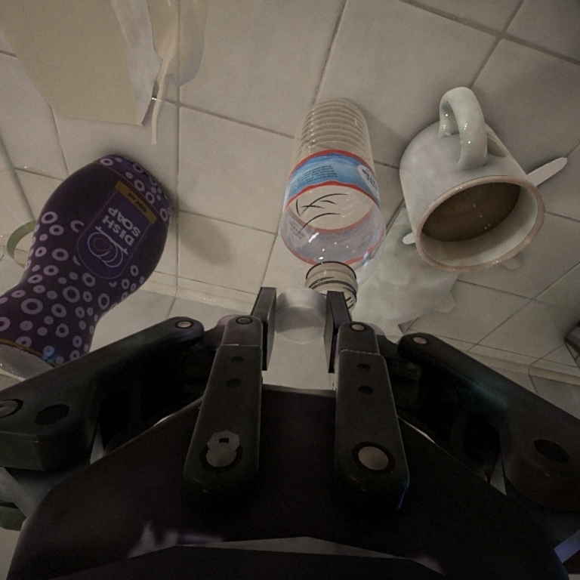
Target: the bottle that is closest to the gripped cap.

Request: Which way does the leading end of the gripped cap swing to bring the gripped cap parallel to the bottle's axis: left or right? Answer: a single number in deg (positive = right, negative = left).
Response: 0

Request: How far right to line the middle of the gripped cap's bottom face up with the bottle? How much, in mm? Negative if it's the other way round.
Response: 14

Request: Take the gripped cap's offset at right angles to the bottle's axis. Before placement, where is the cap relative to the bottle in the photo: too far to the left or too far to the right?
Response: It's too far to the left.

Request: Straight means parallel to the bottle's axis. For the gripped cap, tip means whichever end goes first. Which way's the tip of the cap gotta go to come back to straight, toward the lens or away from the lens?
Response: Toward

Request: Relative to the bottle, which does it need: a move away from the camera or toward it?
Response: away

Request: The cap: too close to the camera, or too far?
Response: Too close

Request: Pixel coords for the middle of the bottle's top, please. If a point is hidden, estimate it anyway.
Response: (330,304)

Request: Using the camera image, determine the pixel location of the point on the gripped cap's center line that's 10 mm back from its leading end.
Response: (300,322)

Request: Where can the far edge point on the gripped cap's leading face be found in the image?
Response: (301,326)

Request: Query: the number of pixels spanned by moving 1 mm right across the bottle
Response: 2.0

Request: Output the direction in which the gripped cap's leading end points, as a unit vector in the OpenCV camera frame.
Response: [0.08, -0.65, 0.76]

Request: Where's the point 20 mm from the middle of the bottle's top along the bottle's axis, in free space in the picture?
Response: (330,338)

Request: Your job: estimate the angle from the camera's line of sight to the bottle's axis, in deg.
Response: 50°

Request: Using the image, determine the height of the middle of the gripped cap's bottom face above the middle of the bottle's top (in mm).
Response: 5 mm

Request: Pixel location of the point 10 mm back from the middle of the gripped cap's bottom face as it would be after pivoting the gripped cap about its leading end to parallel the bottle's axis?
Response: (300,324)

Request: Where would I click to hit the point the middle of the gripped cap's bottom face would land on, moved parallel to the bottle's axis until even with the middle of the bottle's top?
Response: (302,299)
